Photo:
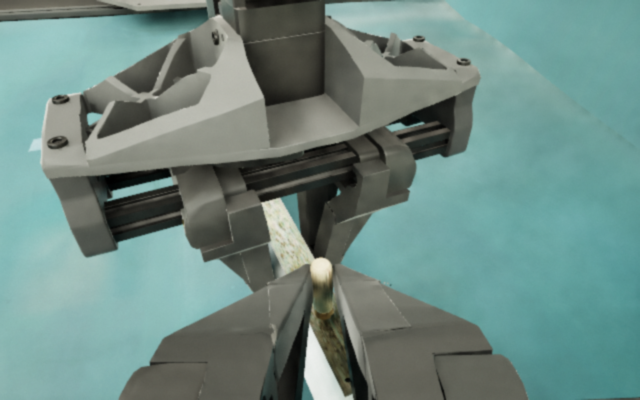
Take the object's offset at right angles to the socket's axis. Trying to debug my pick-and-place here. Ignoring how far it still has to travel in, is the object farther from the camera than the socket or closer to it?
Closer
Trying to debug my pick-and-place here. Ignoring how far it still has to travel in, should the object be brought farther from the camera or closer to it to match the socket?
Farther
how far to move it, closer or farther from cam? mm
farther, 2.5 mm
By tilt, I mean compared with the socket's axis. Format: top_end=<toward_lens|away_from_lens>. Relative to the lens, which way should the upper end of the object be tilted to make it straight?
top_end=toward_lens
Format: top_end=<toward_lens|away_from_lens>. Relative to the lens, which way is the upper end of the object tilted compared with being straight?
top_end=away_from_lens
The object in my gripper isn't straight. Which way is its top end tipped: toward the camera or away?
Away from the camera.
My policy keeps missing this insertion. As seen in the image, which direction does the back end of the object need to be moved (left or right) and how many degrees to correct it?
Right, 4.0 degrees
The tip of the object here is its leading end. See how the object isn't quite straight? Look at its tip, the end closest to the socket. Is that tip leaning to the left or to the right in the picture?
Right
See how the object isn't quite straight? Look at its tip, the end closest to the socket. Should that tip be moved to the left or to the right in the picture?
Left
